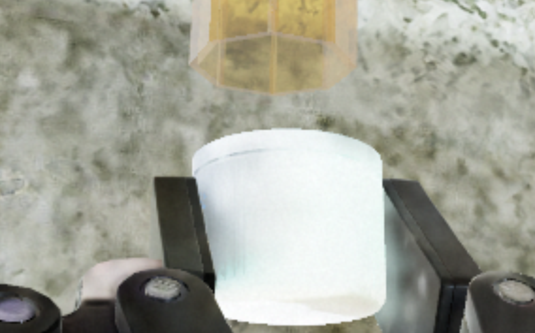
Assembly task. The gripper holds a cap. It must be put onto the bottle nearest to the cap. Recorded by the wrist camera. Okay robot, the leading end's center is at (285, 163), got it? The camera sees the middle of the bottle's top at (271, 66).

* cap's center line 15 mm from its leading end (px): (284, 248)
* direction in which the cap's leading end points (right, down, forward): [0.06, -0.93, 0.36]
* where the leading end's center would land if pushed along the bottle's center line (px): (286, 94)
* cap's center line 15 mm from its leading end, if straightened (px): (283, 250)
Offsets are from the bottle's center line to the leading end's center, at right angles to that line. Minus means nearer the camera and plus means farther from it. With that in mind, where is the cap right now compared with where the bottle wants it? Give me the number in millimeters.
+12.0 mm
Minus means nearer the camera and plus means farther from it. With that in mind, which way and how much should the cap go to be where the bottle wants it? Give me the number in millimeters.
-12.0 mm
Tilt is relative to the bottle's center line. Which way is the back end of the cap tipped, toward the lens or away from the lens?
Toward the lens
